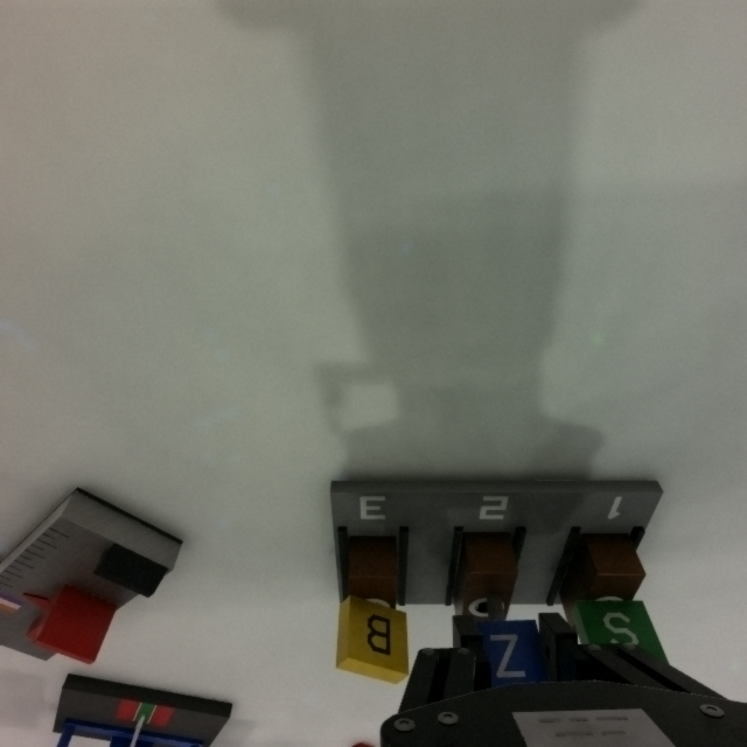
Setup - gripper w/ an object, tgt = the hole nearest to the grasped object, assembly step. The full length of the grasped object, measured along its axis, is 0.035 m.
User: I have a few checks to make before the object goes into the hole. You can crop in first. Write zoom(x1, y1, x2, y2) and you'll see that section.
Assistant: zoom(450, 550, 580, 680)
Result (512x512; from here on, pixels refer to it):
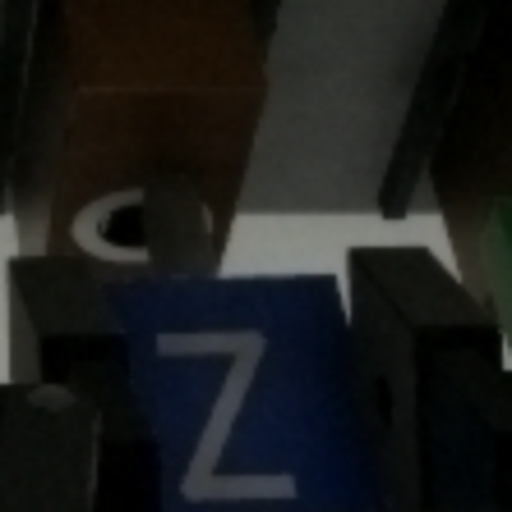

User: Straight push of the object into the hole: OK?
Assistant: Not yet. Tilt the object's tail end 5° towards the camera, pivoting on its leading end. Move the object 3.1 mm left and 9.2 mm away from the camera. Then slide it straight in.

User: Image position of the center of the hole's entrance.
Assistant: (142, 225)

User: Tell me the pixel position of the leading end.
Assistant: (166, 182)

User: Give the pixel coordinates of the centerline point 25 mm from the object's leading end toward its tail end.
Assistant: (220, 457)

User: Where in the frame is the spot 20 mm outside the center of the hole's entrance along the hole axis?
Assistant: (177, 429)

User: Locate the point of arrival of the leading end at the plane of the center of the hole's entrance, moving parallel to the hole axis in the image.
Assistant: (164, 174)
